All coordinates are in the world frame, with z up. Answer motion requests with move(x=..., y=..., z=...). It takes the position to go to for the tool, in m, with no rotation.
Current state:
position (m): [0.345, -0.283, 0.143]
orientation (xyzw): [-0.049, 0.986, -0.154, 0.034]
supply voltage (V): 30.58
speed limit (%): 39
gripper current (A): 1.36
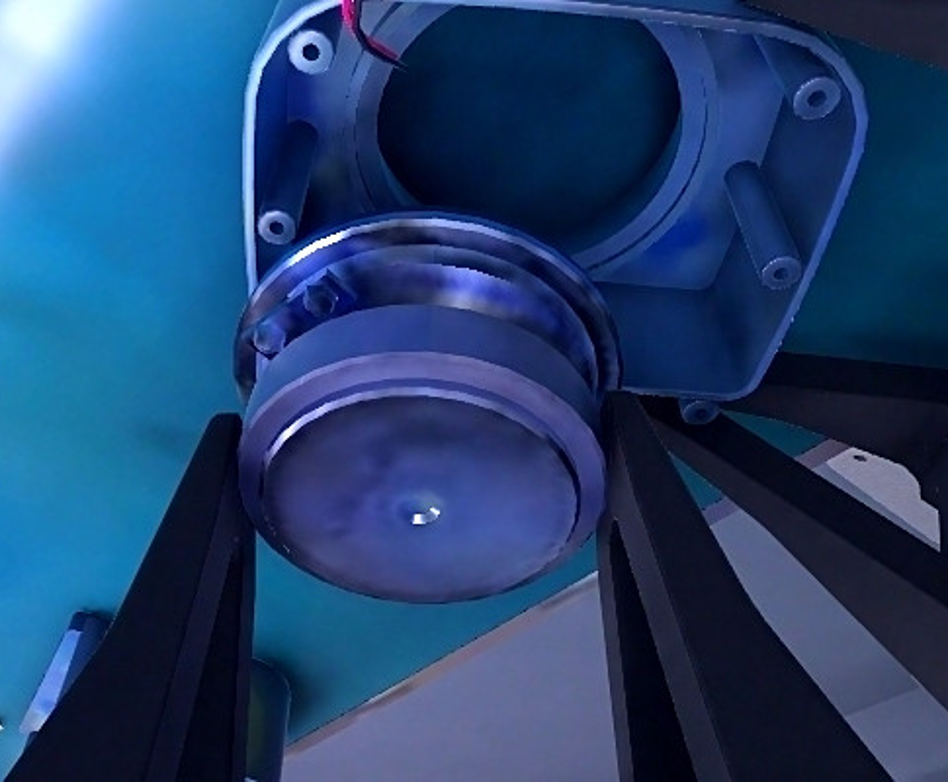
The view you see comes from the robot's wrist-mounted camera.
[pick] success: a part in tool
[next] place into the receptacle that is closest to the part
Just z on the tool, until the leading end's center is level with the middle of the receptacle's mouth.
move(x=0.345, y=-0.283, z=0.131)

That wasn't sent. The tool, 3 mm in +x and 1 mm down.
move(x=0.348, y=-0.283, z=0.142)
